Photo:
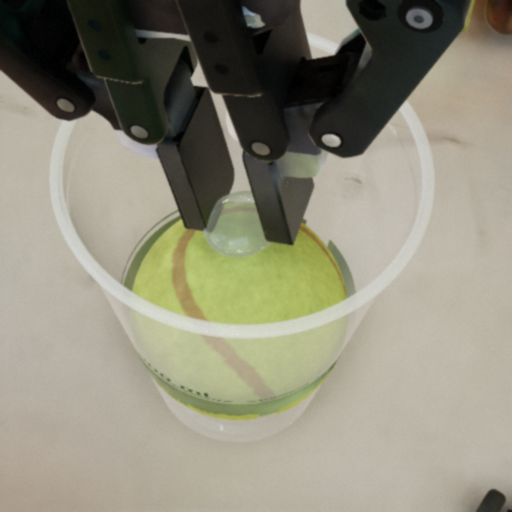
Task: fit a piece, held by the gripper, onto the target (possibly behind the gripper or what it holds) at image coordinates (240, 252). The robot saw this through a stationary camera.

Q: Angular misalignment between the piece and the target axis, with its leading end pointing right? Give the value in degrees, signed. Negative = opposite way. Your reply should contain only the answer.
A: 12
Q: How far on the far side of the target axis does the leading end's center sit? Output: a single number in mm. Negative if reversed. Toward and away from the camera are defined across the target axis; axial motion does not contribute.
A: 2.1
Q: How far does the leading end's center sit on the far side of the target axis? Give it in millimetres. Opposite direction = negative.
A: 2.1
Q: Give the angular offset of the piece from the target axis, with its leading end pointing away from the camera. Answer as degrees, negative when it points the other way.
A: -3
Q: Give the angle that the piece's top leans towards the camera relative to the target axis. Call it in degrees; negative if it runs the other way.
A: -3
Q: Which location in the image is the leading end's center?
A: [243, 230]
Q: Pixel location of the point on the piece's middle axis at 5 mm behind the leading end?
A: [240, 219]
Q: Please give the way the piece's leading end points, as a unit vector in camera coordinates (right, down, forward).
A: [0.18, 0.57, 0.80]
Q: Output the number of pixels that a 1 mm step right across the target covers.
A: 3.6
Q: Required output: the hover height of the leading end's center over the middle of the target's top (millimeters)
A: 8.0
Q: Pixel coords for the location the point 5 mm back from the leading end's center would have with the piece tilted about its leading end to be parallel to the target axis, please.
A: [244, 219]
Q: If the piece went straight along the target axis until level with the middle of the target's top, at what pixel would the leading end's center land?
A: [243, 246]
